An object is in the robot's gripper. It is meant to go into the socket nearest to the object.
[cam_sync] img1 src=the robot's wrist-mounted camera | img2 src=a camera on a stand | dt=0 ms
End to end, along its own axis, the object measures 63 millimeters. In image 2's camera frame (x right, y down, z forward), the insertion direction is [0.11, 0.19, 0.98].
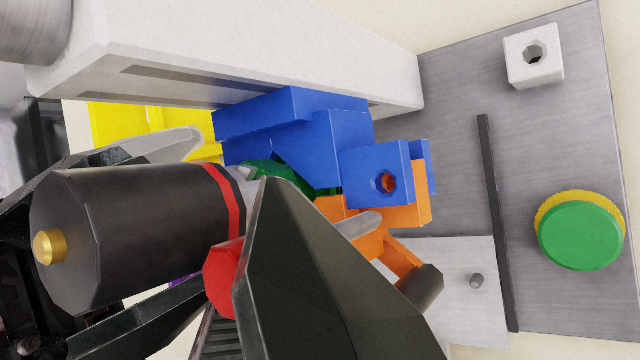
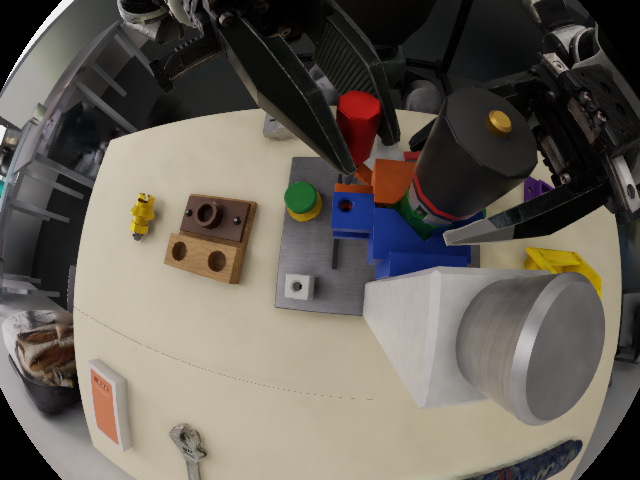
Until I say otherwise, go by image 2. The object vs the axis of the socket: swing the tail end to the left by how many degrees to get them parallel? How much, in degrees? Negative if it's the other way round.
4

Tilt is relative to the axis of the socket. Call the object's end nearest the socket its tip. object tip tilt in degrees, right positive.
-4

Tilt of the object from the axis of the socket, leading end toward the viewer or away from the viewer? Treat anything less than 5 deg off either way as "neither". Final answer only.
neither

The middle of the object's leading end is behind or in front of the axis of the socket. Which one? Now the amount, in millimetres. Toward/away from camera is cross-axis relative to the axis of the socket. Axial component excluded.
Behind, 10 mm
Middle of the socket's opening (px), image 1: (383, 183)
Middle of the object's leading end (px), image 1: (378, 216)
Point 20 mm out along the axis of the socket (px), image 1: (355, 190)
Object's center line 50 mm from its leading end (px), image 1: (270, 264)
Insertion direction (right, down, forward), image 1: [0.56, -0.10, 0.82]
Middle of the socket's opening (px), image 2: (346, 204)
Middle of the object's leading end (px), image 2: (347, 183)
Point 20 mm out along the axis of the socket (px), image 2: (345, 191)
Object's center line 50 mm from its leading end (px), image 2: (356, 127)
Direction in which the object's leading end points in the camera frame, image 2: [0.03, 0.22, 0.98]
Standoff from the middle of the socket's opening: 8 mm
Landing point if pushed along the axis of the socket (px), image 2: (347, 188)
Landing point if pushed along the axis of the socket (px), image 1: (387, 212)
